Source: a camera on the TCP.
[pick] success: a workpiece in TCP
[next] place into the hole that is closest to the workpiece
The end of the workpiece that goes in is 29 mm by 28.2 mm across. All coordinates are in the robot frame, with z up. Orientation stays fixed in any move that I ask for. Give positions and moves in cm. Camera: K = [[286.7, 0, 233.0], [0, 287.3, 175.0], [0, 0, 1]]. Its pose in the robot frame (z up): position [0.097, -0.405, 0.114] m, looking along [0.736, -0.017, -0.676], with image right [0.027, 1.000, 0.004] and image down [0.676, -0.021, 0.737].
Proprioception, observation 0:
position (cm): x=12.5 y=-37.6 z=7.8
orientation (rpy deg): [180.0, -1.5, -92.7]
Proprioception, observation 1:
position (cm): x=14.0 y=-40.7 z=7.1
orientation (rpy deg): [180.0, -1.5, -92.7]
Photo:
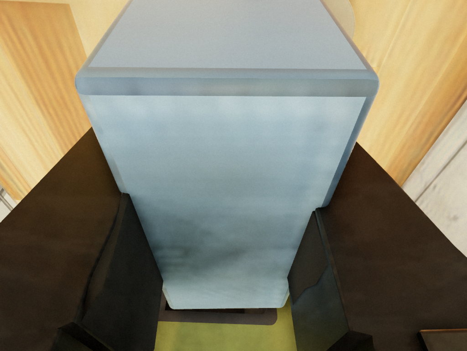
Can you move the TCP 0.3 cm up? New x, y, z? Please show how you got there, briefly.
Now at x=14.0 y=-40.7 z=7.1
Move by x=0.0 y=0.0 z=0.3
x: 14.0 + 0.0 = 14.0
y: -40.7 + 0.0 = -40.7
z: 7.1 + 0.3 = 7.4
Answer: x=14.0 y=-40.7 z=7.4
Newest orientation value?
[180.0, -1.5, -92.7]
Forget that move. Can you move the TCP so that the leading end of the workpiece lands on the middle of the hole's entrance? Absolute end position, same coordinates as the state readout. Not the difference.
x=14.5 y=-41.1 z=6.9
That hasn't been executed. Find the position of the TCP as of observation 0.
x=12.5 y=-37.6 z=7.8
